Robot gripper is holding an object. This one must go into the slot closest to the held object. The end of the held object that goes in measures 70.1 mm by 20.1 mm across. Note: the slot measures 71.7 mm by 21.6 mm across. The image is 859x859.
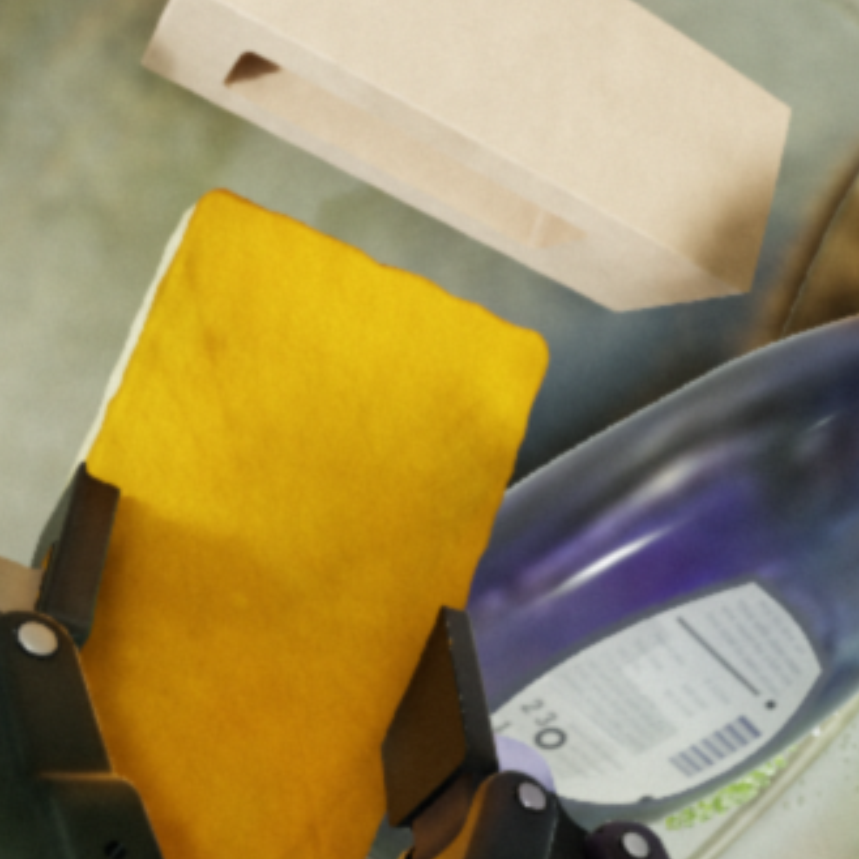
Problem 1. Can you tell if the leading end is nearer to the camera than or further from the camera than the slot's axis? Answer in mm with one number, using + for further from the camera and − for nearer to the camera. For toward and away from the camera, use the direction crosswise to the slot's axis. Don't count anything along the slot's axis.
+2.0
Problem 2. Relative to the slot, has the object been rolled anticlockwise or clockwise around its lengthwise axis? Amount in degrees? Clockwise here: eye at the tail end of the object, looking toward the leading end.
2° clockwise
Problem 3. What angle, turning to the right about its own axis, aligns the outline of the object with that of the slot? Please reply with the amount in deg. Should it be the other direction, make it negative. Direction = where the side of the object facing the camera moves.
-2
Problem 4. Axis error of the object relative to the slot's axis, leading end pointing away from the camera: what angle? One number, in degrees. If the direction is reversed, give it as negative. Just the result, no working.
+1
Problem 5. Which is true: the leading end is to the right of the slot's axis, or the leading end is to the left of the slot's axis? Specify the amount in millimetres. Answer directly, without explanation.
2.5 mm right
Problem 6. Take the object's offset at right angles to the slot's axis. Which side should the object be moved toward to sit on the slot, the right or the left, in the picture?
left
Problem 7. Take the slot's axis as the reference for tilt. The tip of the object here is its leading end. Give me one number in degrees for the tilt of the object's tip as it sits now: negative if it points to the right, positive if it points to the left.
+2°
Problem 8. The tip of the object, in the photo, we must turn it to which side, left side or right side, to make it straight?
right
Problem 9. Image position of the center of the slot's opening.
(405, 159)
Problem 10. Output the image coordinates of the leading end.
(376, 268)
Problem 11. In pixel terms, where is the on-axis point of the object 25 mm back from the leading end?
(327, 399)
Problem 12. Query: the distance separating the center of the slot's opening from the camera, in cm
18.0 cm
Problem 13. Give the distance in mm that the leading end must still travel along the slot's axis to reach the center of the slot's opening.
20.5 mm
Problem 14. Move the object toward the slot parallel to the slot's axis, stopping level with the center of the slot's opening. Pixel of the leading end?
(416, 168)
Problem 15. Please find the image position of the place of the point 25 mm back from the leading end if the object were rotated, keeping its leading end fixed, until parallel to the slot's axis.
(322, 398)
